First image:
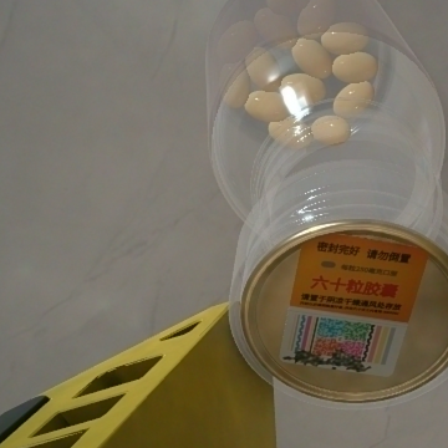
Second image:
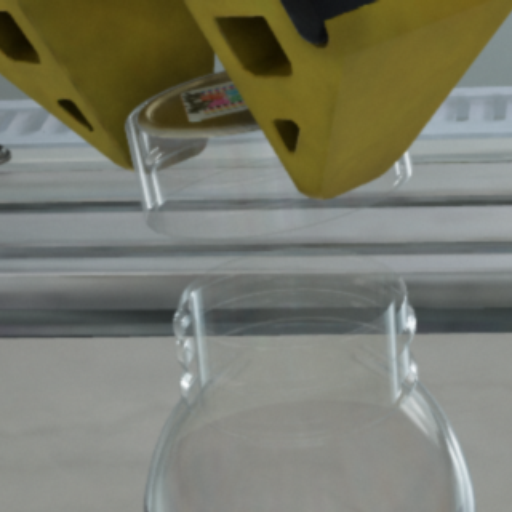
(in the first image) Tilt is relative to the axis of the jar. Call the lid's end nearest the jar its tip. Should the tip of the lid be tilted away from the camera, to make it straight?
Yes
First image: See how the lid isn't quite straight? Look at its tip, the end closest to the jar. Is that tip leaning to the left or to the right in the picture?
Right
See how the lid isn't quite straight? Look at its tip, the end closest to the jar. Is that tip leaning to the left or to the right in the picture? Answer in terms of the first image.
Right
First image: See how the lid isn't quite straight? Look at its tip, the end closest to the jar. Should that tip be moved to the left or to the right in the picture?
Left
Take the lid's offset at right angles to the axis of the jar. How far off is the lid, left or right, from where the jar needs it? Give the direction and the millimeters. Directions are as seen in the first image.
2.0 mm left
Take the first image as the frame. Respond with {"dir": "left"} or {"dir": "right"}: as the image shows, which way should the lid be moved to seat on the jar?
{"dir": "right"}
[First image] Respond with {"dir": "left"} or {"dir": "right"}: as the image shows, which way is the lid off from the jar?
{"dir": "left"}
